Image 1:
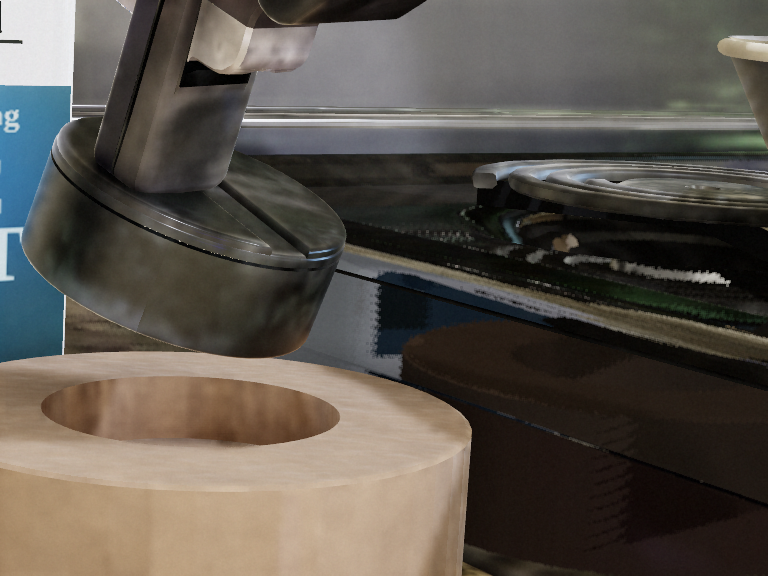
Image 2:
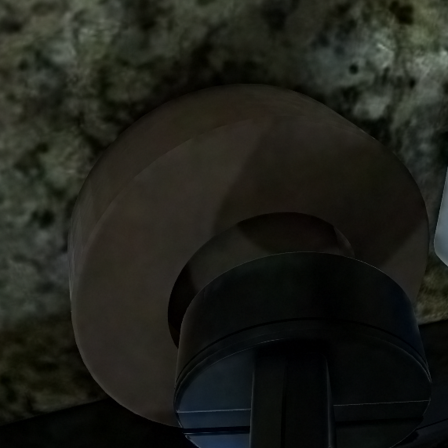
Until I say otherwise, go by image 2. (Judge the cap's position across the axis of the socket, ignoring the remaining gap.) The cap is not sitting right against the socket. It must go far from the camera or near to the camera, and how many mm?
Far from the camera, by 7 mm.
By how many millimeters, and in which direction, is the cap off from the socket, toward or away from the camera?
7 mm toward the camera
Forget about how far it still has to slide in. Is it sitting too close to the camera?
Yes
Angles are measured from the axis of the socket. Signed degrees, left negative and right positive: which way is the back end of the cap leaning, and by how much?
-20°
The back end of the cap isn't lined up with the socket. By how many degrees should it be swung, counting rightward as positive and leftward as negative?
+20°
